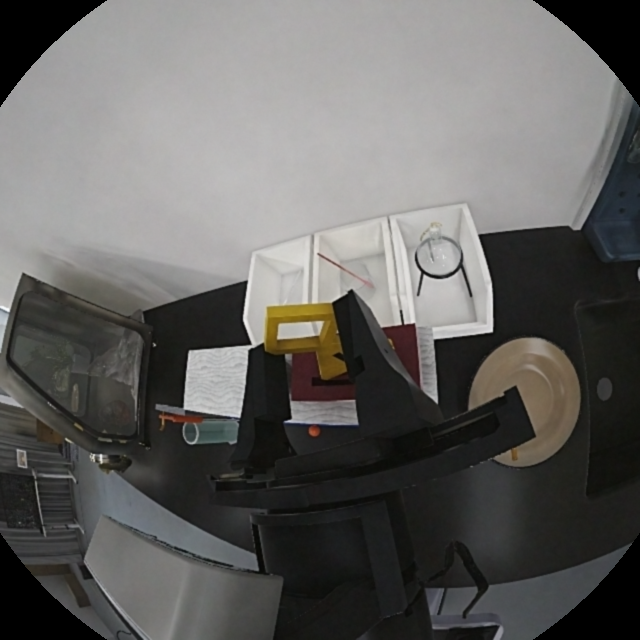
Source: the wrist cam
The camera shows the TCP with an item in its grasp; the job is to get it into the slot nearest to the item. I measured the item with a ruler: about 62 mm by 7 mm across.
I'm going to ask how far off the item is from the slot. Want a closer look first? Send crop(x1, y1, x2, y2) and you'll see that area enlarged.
crop(270, 240, 500, 470)
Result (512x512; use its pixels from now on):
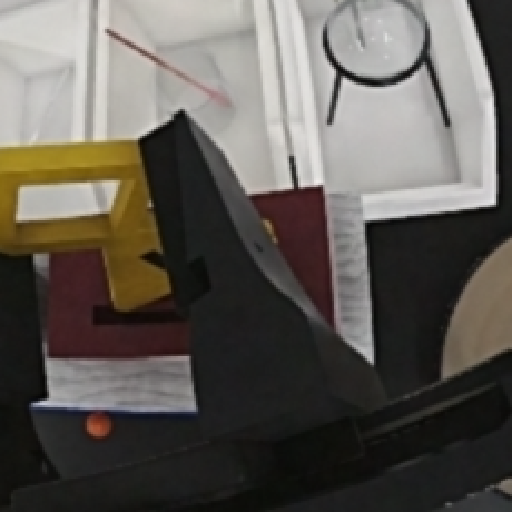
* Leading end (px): x=196, y=271
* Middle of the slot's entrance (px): x=172, y=311
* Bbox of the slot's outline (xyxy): [92, 294, 260, 325]
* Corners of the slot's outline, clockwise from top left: x=92, y=305, x=259, y=294, x=260, y=316, x=92, y=325
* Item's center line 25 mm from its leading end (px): x=161, y=252
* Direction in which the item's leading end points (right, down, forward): [0.55, 0.36, 0.75]
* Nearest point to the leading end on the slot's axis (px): x=168, y=310
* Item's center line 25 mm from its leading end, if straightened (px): x=172, y=259
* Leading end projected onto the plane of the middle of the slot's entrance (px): x=200, y=273
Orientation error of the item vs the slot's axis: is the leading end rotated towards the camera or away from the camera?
Towards
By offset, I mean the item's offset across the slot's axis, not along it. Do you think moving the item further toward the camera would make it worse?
Yes
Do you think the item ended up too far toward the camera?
Yes
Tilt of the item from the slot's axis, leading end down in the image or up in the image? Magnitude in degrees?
1 deg down
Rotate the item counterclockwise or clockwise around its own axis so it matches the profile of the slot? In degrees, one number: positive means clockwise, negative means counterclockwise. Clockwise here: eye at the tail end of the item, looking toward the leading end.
+17
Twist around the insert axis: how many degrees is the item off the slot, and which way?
17°, counterclockwise
